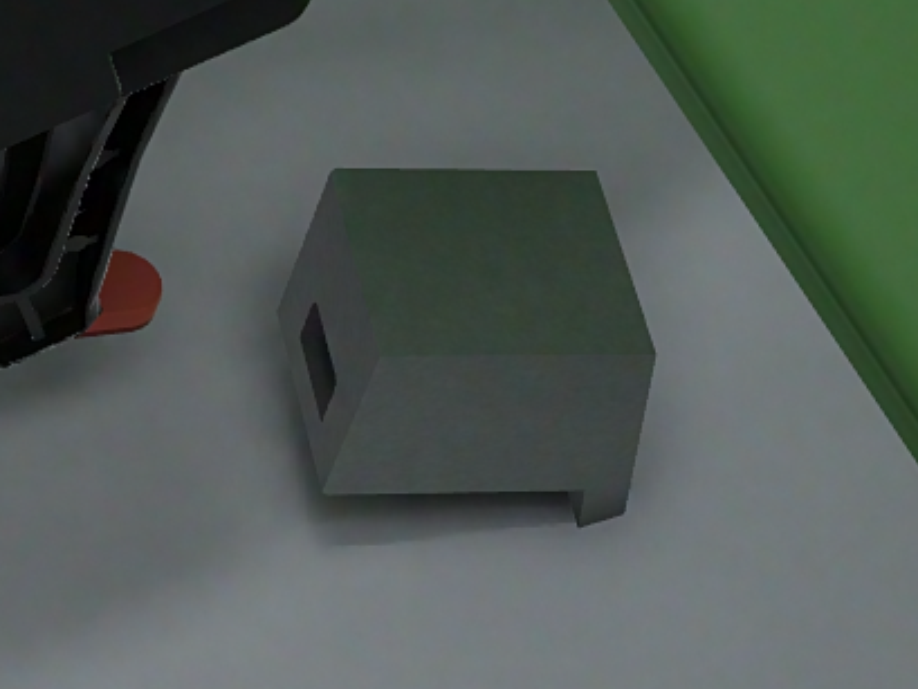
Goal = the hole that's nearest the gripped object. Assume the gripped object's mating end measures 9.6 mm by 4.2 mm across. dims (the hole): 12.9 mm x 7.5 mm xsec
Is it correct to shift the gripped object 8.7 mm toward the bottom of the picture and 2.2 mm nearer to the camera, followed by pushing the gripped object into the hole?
No. Tilt the gripped object's rear end 6° toward the top of the picture and 9° further from the camera, pivoting on its leading end. Then make that move, and guide it straight in.
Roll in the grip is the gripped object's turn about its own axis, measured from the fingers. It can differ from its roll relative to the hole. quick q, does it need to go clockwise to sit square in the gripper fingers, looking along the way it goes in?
no
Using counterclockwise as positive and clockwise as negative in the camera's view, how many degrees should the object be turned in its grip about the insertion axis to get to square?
+5°
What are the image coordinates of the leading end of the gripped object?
(157, 285)
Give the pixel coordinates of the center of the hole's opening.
(318, 359)
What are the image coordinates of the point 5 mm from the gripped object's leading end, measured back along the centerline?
(118, 289)
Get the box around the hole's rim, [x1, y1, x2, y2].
[299, 296, 337, 422]
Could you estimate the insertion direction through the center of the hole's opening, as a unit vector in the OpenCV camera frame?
[0.96, -0.02, 0.28]
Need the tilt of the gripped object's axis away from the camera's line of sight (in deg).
65
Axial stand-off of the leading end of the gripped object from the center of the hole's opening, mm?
19.0 mm
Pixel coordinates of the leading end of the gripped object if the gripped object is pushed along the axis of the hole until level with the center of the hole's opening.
(312, 285)
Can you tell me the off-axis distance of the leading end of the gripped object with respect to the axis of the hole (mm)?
9.0
